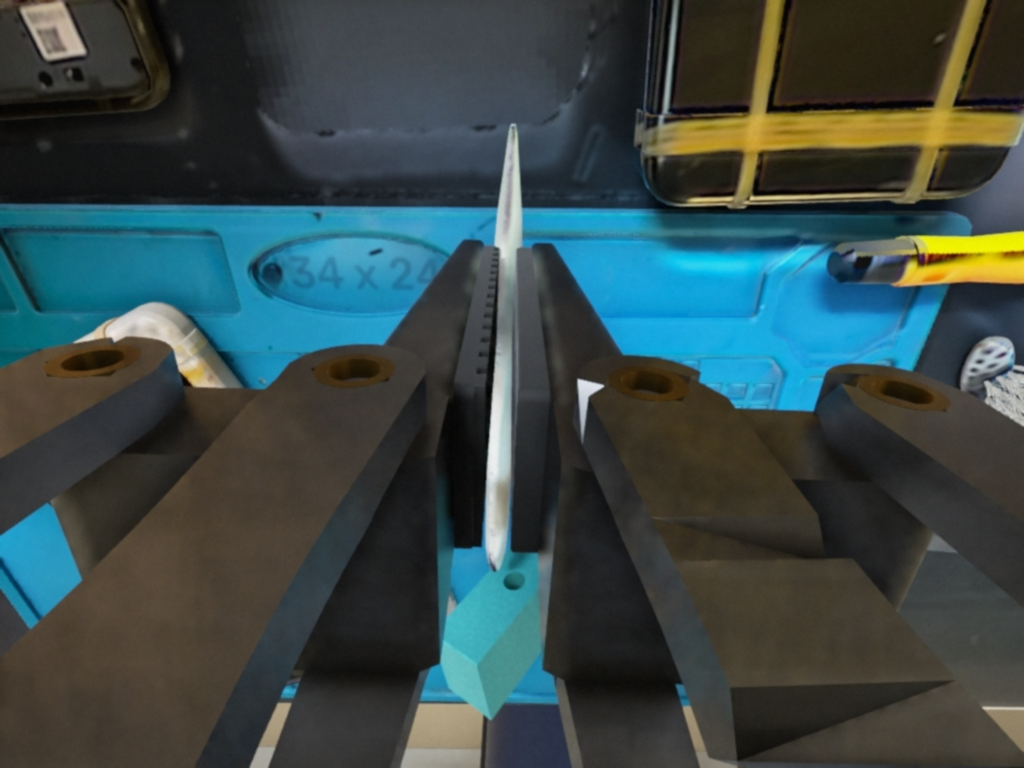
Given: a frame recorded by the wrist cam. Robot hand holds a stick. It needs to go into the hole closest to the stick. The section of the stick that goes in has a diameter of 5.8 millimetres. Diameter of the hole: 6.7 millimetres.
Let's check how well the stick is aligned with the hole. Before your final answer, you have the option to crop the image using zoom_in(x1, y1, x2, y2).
zoom_in(430, 500, 580, 650)
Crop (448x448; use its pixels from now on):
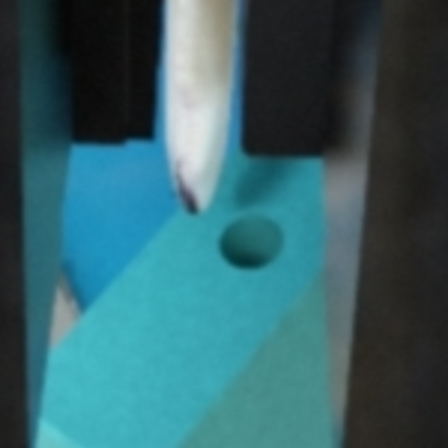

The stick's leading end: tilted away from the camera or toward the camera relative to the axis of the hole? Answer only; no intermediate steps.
away

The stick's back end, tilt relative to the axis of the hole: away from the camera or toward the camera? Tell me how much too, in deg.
toward, 4 degrees

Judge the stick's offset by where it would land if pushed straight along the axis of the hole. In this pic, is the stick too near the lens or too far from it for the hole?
Too near

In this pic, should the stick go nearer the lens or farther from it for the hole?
Farther

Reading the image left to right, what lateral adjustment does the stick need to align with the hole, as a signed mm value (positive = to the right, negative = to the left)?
+5.0 mm

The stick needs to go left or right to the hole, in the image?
Right

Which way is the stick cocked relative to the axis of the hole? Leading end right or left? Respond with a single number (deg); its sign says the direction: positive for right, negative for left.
-9

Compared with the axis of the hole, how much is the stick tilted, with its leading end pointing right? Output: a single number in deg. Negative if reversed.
-9

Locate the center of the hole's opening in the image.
(251, 242)

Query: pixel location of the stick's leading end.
(193, 207)

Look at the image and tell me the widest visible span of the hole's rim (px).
66 px

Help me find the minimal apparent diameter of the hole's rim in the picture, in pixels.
54 px

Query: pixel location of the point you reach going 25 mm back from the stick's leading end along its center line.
(201, 30)

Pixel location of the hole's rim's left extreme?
(218, 249)

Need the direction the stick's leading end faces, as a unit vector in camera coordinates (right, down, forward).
[-0.04, 0.82, 0.57]

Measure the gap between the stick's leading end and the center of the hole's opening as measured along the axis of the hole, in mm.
8.2 mm

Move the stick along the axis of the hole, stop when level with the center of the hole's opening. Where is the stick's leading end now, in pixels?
(205, 261)

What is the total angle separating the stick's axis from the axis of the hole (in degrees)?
10 degrees
